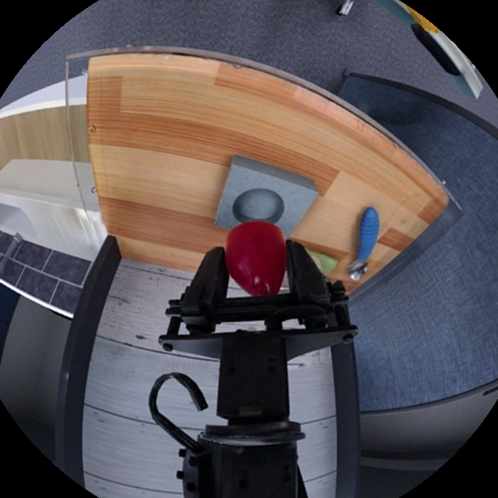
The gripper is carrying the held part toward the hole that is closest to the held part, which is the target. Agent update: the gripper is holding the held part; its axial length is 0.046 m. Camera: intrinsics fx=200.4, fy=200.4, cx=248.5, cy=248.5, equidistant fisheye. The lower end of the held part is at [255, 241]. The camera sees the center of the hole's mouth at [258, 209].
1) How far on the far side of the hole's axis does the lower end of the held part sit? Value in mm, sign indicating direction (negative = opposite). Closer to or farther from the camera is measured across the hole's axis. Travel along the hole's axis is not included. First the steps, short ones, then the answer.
Leading end at [255, 241], hole at [258, 209]
Gap along the axis ≈ 34.2 mm
Pushed straight in, it lands at [254, 210]
Its miss has a component of 0.5 px away from the camera
Scale that way ≈ 0.93 px/mm
Offset = 0.5 / 0.93 = 0.5 mm
Final answer: 0.5
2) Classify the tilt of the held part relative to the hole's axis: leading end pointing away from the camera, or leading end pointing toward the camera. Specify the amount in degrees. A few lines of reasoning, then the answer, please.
If it were straight, the held part would be seen about 49° from end-on
It's seen about 51° from end-on
Its back end leans 51 - 49 = 2° away from the camera, so its leading end points toward the camera
Final answer: toward, 2°
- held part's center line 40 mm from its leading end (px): [257, 293]
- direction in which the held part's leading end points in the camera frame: [-0.02, -0.80, 0.59]
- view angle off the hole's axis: 40°
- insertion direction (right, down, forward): [0.00, -0.77, 0.63]
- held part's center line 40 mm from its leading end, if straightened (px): [256, 292]
